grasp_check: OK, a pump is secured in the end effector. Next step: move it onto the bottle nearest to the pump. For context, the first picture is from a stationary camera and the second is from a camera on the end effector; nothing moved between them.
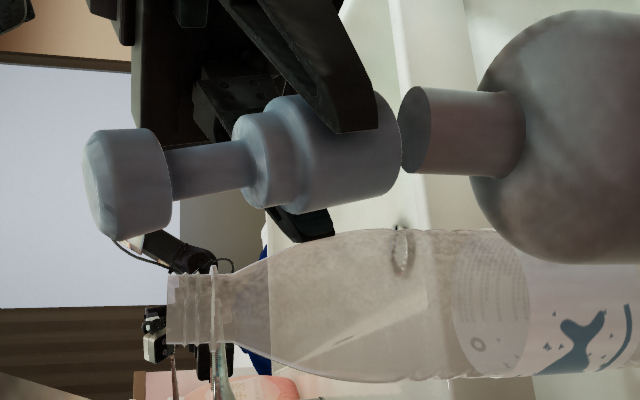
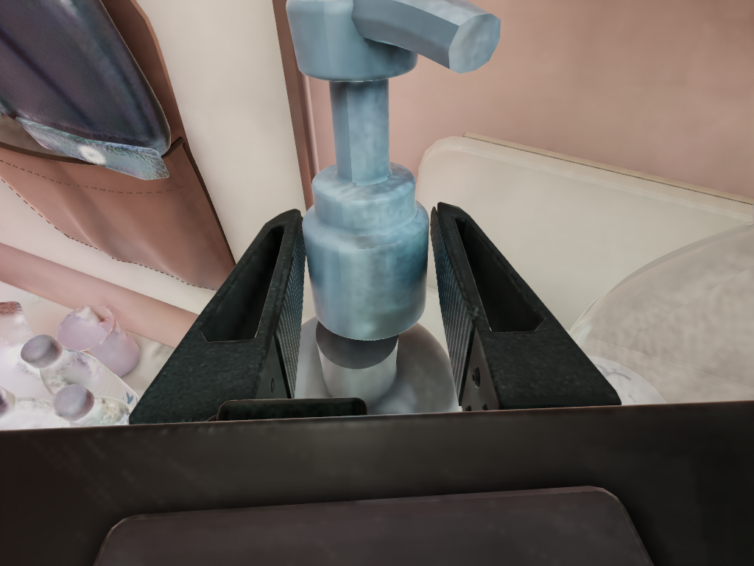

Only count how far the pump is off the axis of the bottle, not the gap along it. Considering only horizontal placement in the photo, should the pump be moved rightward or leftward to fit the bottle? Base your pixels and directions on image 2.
It should be moved leftward.
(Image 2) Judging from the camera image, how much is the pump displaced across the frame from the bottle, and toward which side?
3.7 mm toward the right
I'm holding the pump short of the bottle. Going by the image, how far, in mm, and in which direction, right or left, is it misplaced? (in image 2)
3.7 mm, right
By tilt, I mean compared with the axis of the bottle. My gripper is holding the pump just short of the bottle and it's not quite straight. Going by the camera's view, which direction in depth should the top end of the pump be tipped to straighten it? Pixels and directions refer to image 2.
Toward the camera
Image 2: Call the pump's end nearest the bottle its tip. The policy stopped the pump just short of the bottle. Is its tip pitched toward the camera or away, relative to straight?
Its tip is pitched toward the camera.
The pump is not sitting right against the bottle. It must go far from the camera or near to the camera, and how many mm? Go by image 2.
Near to the camera, by 1.7 mm.
